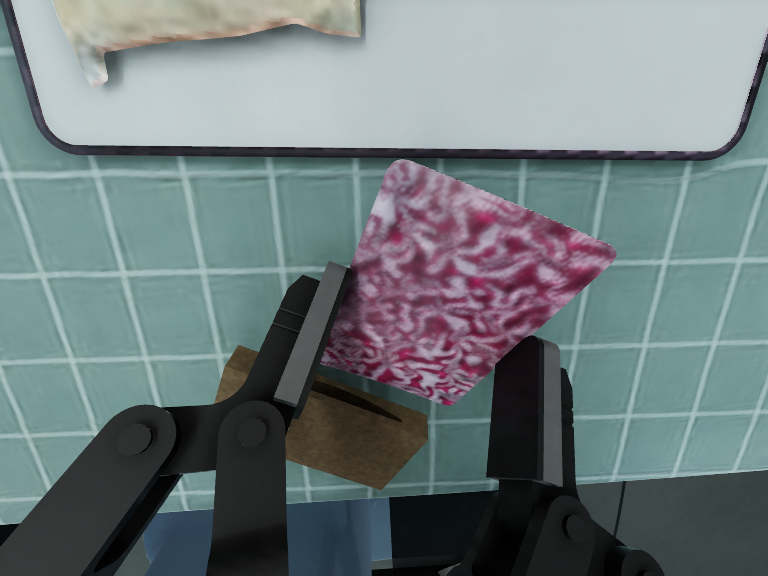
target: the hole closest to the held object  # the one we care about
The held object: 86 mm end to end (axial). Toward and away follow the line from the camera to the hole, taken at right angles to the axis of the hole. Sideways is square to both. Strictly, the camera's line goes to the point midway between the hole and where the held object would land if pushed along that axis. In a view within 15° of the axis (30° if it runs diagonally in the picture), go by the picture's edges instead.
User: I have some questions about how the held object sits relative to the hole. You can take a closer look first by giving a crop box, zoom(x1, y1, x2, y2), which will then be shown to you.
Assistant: zoom(70, 90, 540, 560)
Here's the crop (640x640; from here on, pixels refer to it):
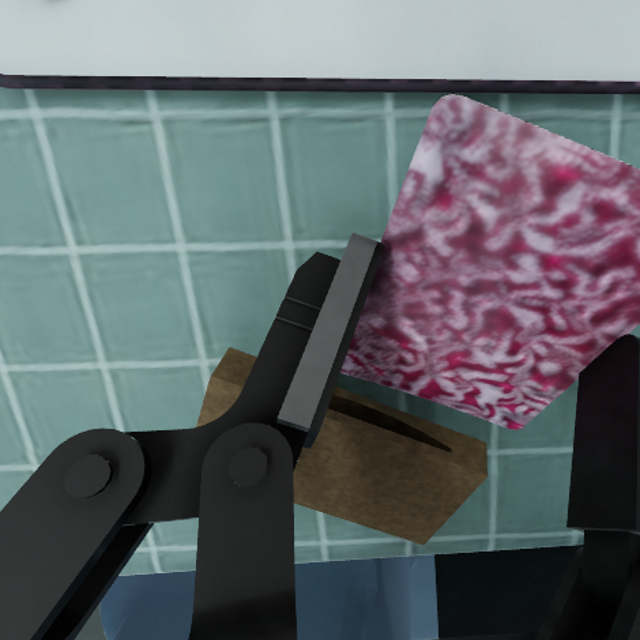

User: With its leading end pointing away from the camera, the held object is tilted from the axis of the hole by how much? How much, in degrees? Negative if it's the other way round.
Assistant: 12

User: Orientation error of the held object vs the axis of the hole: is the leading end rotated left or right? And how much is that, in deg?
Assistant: 0°

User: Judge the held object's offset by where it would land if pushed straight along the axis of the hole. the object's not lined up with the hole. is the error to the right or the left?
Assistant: to the right
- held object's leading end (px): (427, 400)
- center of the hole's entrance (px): (359, 411)
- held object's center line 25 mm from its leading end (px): (460, 354)
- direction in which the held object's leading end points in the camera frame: [-0.33, 0.64, 0.69]
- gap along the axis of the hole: 14.9 mm
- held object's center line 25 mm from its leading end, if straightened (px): (467, 341)
